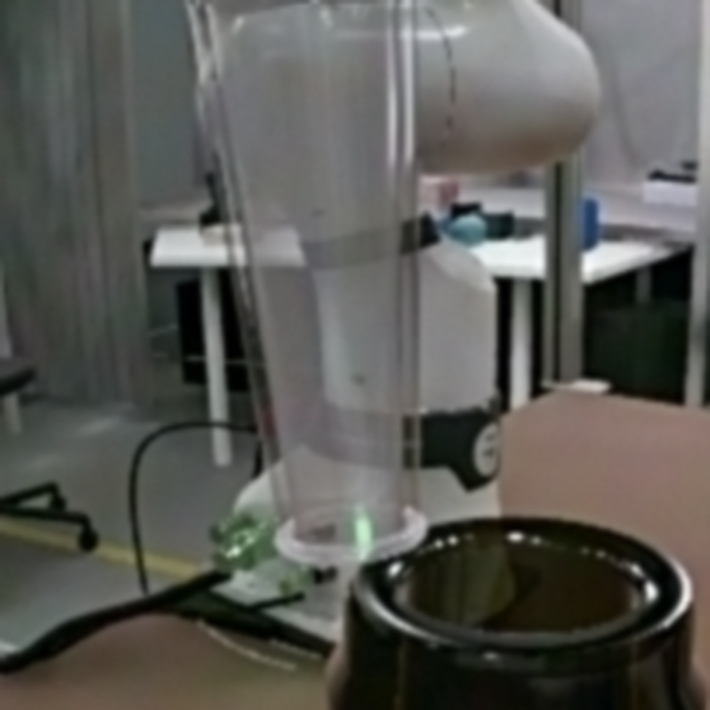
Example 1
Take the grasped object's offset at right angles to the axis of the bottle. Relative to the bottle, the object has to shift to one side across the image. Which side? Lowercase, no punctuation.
right

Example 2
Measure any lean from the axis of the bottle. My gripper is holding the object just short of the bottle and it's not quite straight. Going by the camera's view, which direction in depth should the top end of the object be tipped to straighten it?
Toward the camera

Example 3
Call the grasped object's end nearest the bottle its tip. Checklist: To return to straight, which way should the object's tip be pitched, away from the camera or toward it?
The tip should be pitched 3° away from the camera.

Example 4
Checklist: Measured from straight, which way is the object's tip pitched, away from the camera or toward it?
The tip is pitched 3° toward the camera.

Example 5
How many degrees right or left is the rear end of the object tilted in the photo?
4° left.

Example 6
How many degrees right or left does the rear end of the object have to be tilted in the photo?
4° right.
